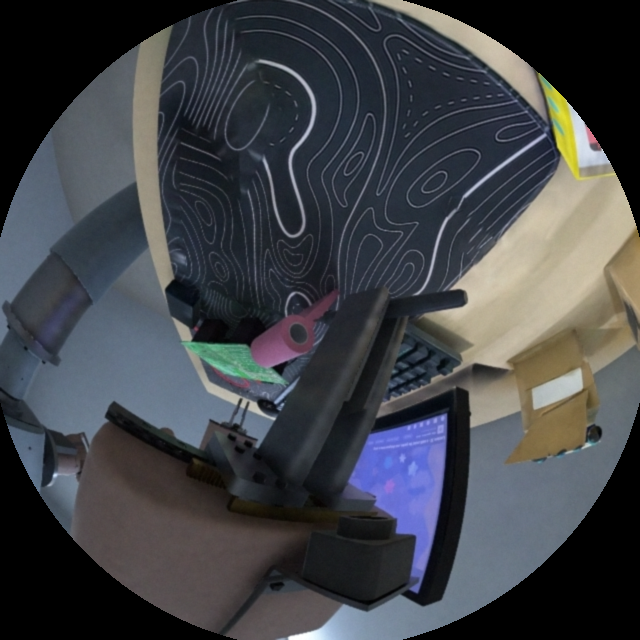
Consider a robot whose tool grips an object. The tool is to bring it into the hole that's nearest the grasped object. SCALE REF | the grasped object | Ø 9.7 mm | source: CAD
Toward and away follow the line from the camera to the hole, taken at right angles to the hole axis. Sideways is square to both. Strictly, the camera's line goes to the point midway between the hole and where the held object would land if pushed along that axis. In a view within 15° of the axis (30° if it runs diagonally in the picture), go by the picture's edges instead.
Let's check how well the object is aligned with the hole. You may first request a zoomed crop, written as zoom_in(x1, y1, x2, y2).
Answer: zoom_in(260, 280, 360, 380)
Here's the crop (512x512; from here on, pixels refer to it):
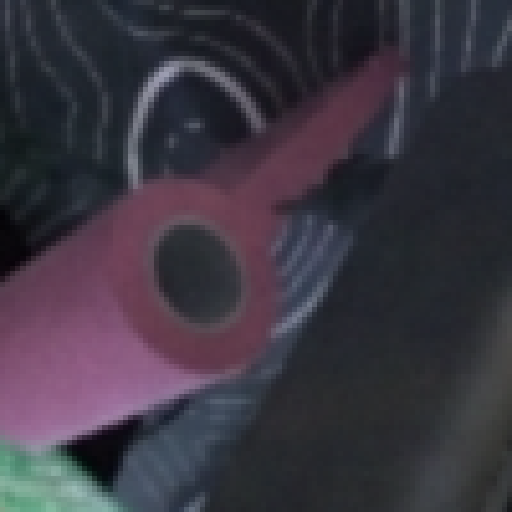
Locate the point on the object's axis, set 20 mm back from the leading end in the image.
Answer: (366, 194)
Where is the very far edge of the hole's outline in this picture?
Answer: (233, 253)
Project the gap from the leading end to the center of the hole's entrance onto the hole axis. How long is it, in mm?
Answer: 20.6 mm
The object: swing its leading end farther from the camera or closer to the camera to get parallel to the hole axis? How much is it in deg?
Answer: closer, 12°
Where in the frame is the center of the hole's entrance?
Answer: (198, 273)
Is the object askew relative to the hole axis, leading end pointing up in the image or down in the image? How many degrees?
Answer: up, 12°
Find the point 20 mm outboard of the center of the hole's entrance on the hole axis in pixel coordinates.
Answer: (284, 227)
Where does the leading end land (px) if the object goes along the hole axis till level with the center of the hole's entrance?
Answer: (183, 259)
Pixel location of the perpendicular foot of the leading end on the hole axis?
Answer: (286, 225)
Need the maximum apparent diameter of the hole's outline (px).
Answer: 107 px
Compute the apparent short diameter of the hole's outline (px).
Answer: 82 px
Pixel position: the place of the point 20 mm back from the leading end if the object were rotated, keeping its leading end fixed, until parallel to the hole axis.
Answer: (373, 151)
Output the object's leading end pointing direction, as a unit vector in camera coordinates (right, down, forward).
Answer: [-0.58, 0.09, 0.81]
